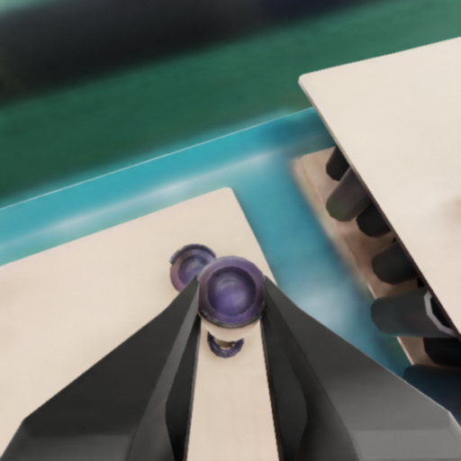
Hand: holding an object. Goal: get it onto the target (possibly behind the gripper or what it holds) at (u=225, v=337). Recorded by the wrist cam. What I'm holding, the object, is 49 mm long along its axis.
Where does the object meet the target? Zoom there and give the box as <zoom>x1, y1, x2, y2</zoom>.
<zoom>170, 250, 300, 380</zoom>
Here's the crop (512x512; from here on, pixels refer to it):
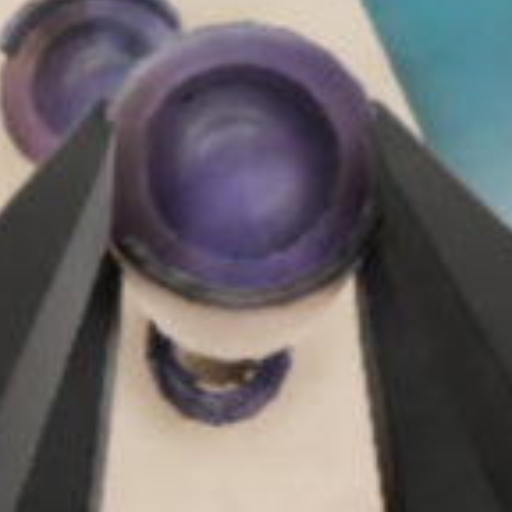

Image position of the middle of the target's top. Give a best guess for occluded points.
(218, 343)

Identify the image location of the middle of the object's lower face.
(235, 241)

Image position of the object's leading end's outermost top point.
(235, 134)

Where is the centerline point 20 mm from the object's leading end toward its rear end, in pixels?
(237, 209)

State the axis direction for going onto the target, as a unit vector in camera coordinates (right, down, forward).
[0.01, 0.38, 0.93]

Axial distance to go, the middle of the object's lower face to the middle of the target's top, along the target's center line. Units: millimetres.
Unclear when looking along the axis: roughly 20 to 39 mm. A side view would settle it.

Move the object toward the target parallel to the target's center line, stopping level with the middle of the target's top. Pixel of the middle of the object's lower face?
(236, 258)

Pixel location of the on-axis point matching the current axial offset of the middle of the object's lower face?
(212, 346)

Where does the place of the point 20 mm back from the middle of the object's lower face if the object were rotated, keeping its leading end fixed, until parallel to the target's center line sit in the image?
(234, 228)

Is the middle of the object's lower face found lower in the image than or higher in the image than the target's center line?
Higher

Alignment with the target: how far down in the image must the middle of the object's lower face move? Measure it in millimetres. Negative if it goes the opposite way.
+13.4

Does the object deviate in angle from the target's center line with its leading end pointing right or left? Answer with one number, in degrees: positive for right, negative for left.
-1

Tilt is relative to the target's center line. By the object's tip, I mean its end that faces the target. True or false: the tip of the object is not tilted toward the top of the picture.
True

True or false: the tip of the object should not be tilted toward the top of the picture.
False
